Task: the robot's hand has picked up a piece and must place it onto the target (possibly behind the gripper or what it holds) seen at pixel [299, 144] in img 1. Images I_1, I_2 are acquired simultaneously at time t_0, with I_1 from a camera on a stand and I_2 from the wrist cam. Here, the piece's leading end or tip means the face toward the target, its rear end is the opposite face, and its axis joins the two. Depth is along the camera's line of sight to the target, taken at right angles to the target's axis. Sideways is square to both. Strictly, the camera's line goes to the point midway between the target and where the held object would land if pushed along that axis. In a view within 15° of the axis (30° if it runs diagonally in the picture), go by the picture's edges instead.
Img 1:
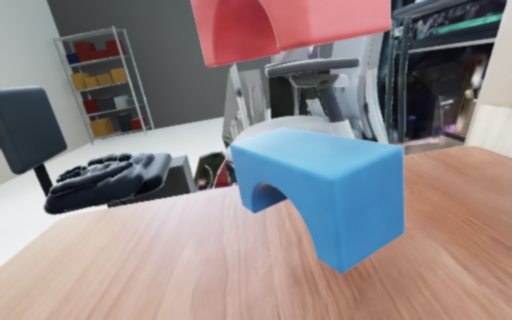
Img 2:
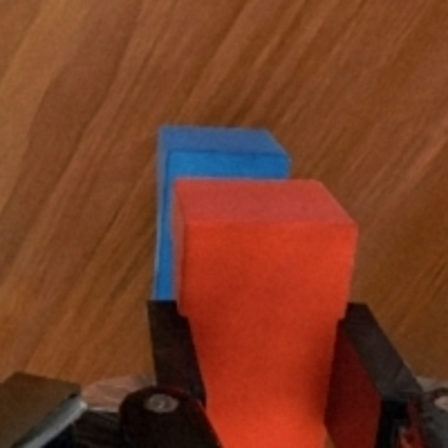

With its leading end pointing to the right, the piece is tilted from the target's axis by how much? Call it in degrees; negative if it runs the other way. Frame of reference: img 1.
0
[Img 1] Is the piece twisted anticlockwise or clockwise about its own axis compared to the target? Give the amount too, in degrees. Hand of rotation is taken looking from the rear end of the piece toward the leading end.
1° anticlockwise
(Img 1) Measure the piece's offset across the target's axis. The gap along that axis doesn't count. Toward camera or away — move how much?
1.5 mm toward the camera.
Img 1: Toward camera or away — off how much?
1.5 mm away from the camera.
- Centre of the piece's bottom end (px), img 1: (280, 53)
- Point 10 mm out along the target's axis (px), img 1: (296, 116)
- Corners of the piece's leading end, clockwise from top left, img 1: (205, 68), (308, 46), (393, 29), (267, 56)
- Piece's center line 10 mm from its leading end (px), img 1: (275, 19)
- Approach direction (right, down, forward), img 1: [0.18, 0.93, 0.31]
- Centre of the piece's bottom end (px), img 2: (233, 317)
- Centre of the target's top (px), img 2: (216, 275)
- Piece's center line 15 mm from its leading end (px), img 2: (243, 347)
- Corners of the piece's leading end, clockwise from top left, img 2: (172, 175), (321, 178), (286, 439), (156, 437)
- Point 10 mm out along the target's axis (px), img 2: (222, 291)
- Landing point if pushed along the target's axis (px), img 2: (214, 266)
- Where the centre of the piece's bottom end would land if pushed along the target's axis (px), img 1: (293, 143)
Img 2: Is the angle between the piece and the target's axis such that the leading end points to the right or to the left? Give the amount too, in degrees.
1° right
